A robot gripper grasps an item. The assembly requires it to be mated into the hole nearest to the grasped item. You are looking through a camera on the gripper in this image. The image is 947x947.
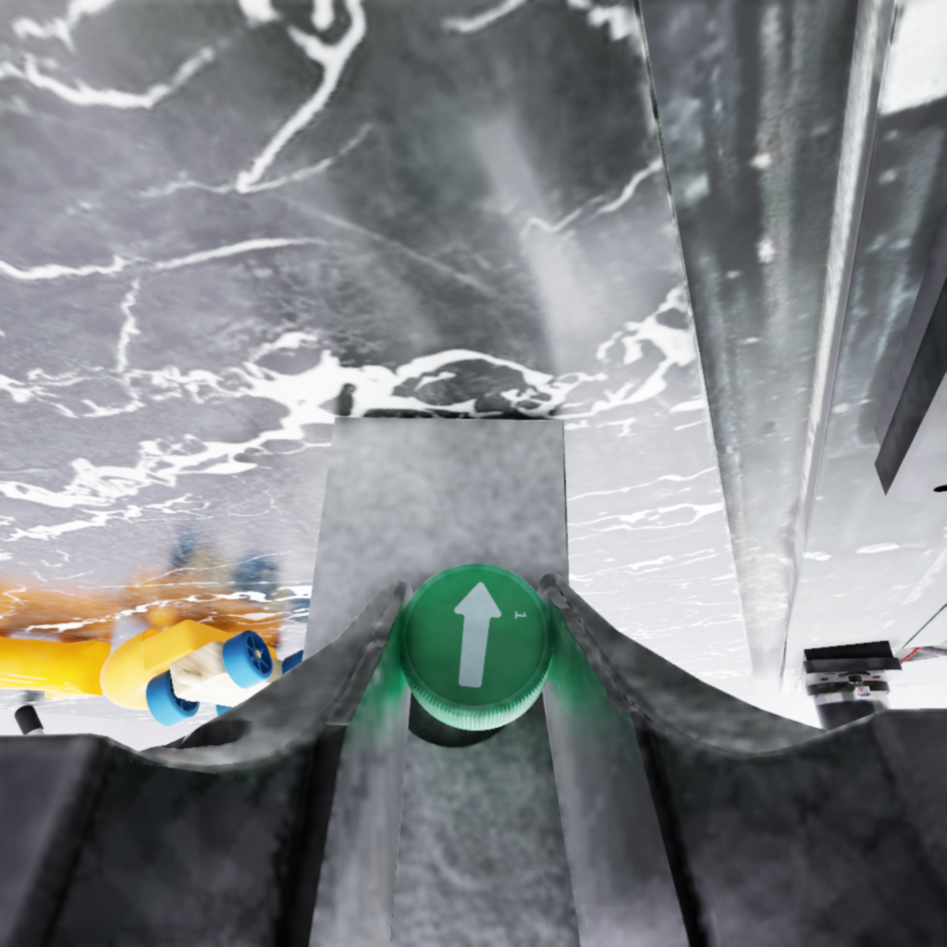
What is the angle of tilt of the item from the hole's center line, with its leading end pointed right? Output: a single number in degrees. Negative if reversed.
0
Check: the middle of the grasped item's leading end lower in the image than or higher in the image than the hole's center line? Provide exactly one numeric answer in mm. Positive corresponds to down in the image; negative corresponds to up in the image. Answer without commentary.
-0.5
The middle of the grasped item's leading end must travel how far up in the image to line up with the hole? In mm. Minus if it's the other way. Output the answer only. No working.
-0.5
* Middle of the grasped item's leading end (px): (476, 653)
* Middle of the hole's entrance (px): (455, 671)
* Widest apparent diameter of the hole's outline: 146 px
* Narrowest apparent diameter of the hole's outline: 141 px
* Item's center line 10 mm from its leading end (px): (475, 638)
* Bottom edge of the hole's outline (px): (454, 747)
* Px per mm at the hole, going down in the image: 4.5
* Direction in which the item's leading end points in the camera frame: [0.02, 0.51, 0.86]
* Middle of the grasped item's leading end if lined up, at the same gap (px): (451, 655)
